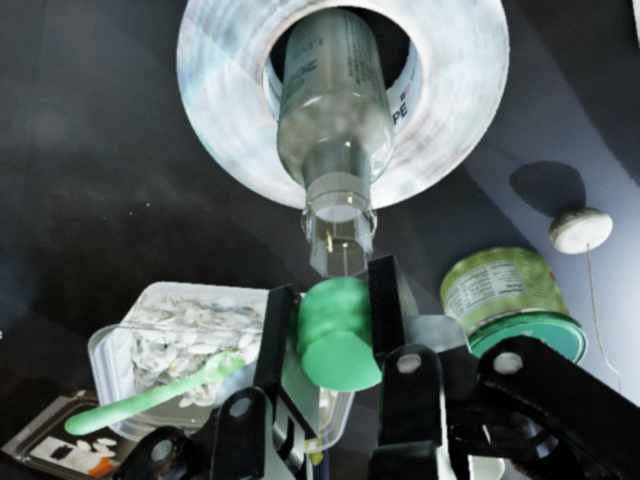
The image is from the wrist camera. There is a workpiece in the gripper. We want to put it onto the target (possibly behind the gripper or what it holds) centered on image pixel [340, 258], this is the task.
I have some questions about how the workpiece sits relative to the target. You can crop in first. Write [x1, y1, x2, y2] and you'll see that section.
[230, 140, 510, 420]
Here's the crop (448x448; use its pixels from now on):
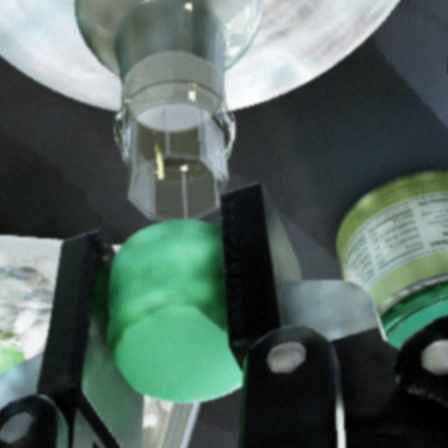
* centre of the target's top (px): (177, 189)
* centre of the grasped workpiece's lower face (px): (182, 273)
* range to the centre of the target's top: 17.4 cm
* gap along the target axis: 24.9 mm
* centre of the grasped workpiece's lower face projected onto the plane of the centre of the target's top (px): (178, 176)
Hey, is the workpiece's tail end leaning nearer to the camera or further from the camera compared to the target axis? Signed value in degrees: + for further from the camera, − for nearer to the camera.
-6
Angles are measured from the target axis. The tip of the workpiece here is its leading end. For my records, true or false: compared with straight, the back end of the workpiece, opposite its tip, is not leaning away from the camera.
True
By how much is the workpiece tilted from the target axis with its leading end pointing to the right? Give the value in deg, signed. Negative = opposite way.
0
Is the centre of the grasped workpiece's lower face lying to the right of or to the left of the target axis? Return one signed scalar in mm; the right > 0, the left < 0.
0.2
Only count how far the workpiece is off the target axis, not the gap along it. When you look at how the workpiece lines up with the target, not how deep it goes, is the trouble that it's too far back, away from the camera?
No
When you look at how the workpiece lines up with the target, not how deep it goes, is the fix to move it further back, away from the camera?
Yes
